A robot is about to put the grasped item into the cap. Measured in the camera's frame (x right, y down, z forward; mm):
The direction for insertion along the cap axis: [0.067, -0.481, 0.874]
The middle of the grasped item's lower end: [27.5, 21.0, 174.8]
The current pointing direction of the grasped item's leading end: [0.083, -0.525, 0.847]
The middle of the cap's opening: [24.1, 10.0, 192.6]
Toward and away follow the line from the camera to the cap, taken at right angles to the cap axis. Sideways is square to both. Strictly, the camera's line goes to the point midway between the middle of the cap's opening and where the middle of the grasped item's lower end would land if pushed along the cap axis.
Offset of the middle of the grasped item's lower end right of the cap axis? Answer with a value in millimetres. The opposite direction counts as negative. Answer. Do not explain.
+5
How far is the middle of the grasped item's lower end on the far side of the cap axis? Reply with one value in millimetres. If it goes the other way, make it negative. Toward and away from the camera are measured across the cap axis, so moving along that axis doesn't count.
+2
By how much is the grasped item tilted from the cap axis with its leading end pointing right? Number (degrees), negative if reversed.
+1.4
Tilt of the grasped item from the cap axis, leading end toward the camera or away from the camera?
toward
